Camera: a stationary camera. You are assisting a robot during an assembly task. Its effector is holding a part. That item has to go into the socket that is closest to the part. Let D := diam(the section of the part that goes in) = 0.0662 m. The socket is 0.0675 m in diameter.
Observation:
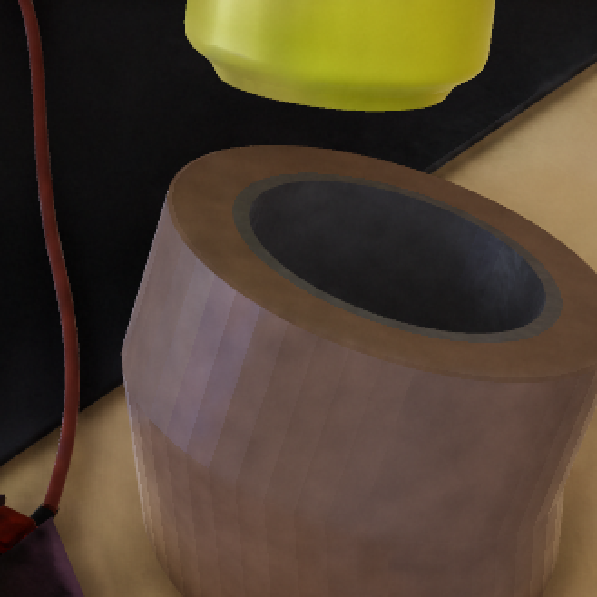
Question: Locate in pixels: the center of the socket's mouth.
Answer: (398, 253)
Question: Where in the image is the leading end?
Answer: (329, 84)
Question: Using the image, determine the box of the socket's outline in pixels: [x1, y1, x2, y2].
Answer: [249, 180, 545, 332]
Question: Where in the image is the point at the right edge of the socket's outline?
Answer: (545, 302)
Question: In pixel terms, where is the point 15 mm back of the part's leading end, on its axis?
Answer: (338, 16)
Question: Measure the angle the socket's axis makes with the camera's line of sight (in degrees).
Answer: 67°
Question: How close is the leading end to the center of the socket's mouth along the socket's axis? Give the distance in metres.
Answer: 0.027 m
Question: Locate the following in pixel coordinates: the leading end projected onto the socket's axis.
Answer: (436, 142)
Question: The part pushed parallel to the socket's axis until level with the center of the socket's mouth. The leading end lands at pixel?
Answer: (294, 194)
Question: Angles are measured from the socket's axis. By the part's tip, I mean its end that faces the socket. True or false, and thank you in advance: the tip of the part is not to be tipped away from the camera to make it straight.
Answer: False
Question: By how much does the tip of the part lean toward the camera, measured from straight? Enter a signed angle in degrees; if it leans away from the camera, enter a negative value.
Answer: 7°
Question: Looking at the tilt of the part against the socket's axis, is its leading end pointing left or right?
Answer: Right
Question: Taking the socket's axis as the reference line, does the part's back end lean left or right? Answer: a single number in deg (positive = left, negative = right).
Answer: 10
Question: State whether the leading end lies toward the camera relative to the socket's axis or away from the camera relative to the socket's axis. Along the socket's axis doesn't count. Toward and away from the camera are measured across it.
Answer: Away
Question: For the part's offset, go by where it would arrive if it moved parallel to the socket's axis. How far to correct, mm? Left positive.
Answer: -26 mm
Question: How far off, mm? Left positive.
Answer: 26 mm
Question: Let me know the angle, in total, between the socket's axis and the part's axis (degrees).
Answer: 13°
